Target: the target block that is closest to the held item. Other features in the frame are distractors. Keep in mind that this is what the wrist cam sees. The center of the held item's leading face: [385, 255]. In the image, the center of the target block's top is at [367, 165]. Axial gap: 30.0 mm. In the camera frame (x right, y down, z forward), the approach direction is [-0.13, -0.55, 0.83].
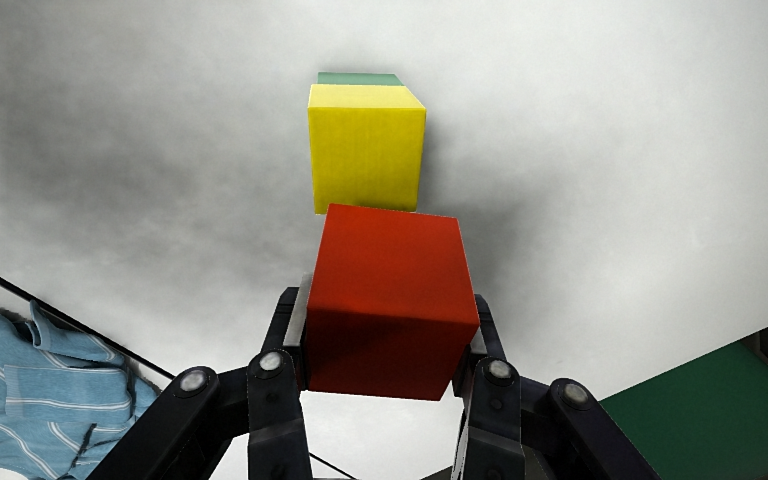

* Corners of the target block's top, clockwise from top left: [306, 107], [428, 108], [417, 212], [314, 215]

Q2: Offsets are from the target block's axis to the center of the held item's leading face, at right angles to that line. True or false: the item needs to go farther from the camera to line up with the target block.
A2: False

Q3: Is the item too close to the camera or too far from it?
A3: Too far

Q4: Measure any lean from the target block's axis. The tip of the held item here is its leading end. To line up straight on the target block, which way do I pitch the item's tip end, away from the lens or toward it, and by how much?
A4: Away from the lens, 6°

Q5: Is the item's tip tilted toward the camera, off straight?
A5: Yes.

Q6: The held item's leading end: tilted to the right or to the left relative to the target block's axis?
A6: Right

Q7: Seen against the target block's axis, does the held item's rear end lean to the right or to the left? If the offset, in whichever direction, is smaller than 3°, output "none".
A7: Left

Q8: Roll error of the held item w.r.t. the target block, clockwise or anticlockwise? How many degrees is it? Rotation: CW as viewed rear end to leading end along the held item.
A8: Clockwise, 5°

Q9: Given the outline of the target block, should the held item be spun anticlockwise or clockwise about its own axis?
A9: Anticlockwise
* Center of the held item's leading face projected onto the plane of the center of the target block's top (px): [377, 219]
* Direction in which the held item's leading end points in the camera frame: [0.02, -0.66, 0.75]
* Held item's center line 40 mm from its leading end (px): [383, 337]
